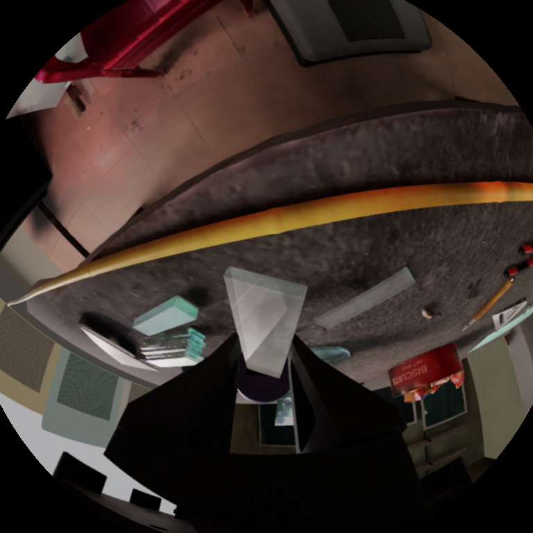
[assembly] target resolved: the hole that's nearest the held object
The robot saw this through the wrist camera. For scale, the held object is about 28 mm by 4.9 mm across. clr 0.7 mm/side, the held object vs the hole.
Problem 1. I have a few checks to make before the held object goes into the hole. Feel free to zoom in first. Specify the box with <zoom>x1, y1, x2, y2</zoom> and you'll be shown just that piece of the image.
<zoom>220, 280, 320, 380</zoom>
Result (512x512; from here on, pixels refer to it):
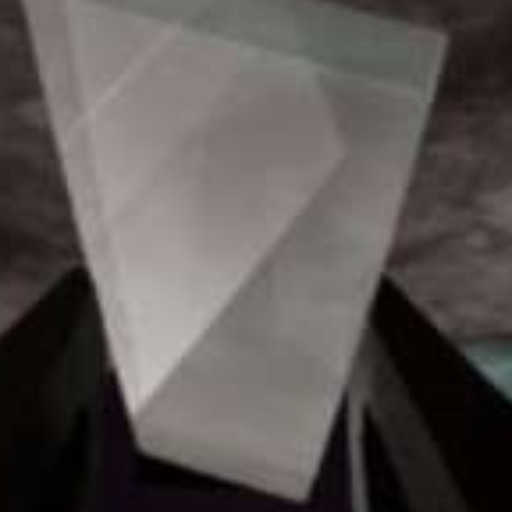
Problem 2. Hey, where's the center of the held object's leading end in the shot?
(226, 465)
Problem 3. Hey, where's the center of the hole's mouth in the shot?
(225, 469)
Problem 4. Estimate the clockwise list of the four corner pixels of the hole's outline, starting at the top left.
(135, 447), (315, 454), (315, 489), (133, 483)
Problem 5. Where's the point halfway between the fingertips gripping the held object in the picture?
(226, 313)
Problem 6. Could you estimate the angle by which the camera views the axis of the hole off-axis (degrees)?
14 degrees
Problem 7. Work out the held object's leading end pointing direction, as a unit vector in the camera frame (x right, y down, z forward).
[-0.01, 0.68, 0.73]
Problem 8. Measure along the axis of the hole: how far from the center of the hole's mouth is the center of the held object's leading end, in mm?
Hard to tell from nearly end-on: roughly 0 to 5 mm. A look from the side would settle it.
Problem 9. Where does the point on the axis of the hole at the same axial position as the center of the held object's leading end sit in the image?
(226, 466)
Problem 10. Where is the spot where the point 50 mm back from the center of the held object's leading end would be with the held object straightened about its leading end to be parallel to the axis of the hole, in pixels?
(251, 367)
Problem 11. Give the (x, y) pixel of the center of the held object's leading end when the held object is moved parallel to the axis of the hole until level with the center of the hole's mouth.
(225, 468)
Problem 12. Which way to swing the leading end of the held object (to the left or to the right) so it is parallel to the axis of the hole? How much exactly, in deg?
left, 3 degrees
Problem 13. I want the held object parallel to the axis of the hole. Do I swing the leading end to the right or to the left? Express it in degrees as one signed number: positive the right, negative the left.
-3
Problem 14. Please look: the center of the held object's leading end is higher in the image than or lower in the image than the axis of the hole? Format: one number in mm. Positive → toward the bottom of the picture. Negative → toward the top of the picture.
-0.2
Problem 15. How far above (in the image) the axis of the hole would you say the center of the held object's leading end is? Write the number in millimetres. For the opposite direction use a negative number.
0.2
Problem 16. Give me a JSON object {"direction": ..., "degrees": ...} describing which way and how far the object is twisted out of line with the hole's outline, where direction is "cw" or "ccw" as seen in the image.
{"direction": "cw", "degrees": 17}
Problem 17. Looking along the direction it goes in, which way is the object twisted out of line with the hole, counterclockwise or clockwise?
It's twisted 17° clockwise out of line.
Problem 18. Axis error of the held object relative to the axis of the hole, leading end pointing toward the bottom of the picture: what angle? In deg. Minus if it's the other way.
0
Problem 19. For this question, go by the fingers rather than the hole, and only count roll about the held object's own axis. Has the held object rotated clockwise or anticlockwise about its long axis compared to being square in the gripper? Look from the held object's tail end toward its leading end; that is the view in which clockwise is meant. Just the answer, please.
clockwise
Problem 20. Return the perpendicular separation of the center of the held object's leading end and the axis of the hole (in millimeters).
0.2 mm
